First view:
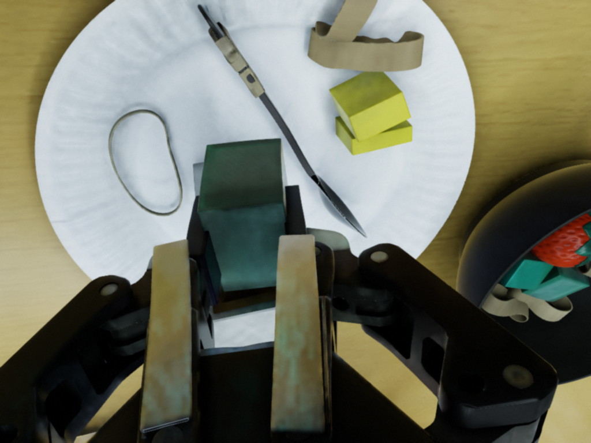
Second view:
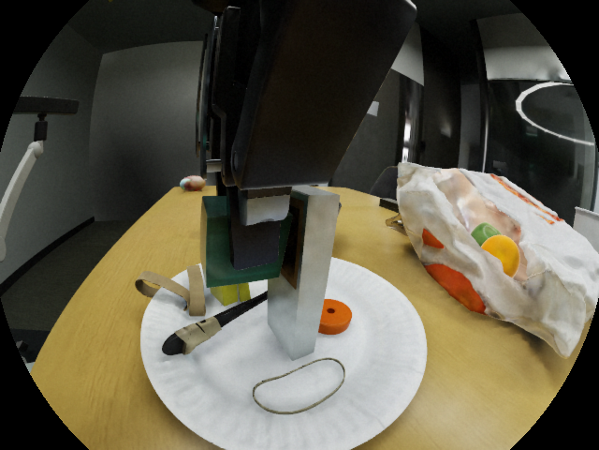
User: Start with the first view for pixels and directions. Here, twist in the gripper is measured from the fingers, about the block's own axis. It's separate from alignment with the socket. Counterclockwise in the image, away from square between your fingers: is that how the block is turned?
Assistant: No
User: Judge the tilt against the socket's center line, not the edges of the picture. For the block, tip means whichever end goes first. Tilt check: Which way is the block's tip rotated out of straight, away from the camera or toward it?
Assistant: The tip is rotated 4° away from the camera.
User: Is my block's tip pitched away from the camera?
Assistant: Yes.
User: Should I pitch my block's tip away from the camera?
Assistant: No.
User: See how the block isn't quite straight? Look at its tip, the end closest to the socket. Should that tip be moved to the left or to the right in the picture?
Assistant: Left
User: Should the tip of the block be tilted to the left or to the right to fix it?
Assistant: The tip should be tilted to the left.
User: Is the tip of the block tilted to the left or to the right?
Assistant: The tip is tilted to the right.
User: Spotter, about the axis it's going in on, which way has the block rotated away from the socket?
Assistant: Clockwise
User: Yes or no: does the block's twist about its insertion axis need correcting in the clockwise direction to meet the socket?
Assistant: No
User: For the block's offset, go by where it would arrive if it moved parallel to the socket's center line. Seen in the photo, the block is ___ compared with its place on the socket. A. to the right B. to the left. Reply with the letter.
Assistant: A
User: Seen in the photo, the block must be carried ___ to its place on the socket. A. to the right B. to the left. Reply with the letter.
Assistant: B
